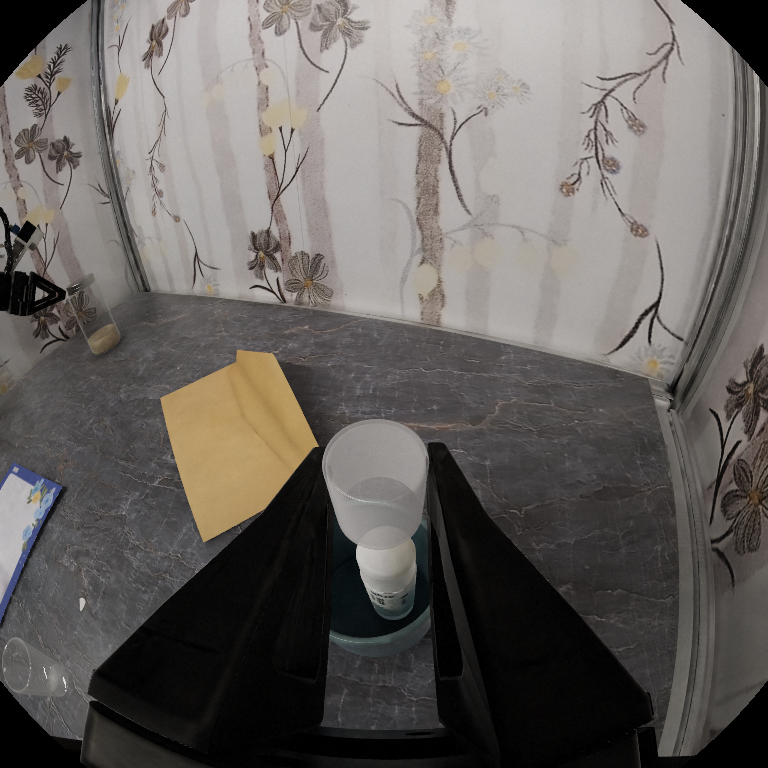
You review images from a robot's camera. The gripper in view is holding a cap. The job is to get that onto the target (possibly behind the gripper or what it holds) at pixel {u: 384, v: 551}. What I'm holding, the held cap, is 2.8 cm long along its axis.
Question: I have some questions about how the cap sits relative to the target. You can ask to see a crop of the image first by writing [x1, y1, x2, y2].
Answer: [290, 440, 460, 610]
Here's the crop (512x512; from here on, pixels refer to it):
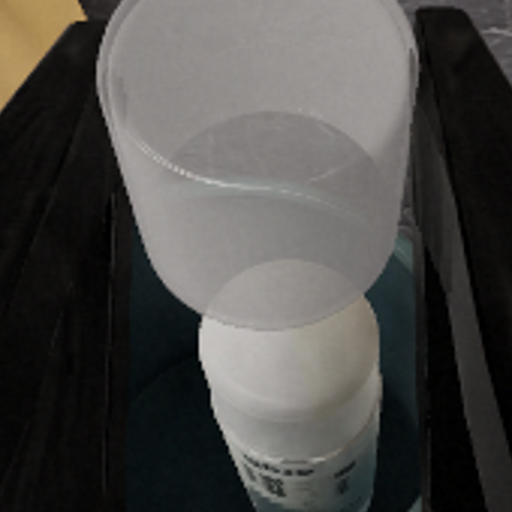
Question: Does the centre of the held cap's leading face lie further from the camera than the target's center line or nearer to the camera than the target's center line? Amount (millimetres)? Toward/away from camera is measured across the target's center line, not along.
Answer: further, 0.4 mm
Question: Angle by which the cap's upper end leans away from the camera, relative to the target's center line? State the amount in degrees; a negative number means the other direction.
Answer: -2.6
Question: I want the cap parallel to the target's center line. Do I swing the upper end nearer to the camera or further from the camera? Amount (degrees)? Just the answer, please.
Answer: further, 2.6°
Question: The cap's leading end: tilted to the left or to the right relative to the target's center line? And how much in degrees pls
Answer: left, 1.4°
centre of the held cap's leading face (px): [269, 212]
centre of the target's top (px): [284, 335]
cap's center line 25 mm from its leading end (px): [257, 70]
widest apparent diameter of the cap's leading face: 257 px
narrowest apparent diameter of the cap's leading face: 223 px
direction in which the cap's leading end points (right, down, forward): [0.03, 0.75, 0.66]
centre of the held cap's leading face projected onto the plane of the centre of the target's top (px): [286, 332]
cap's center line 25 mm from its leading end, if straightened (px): [248, 60]
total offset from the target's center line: 0.5 mm
